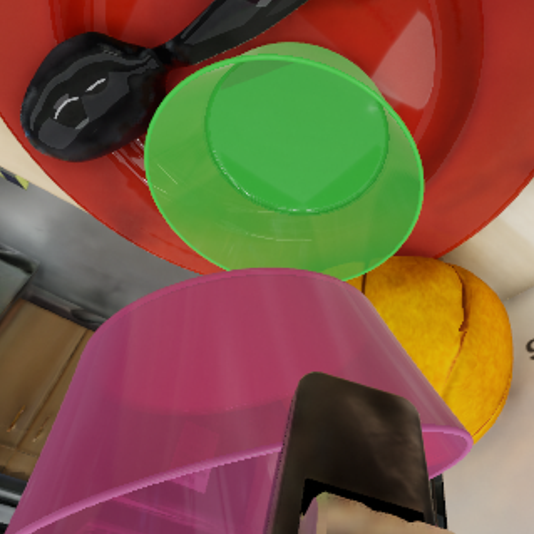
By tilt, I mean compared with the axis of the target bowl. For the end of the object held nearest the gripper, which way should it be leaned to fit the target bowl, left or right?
left
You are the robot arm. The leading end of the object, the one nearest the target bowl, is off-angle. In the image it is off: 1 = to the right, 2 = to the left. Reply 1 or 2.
2
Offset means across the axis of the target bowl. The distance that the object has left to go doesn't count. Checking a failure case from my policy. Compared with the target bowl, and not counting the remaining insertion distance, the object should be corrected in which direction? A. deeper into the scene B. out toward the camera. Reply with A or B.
B
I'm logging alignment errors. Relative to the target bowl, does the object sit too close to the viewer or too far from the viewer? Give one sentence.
It sits too far from the viewer.
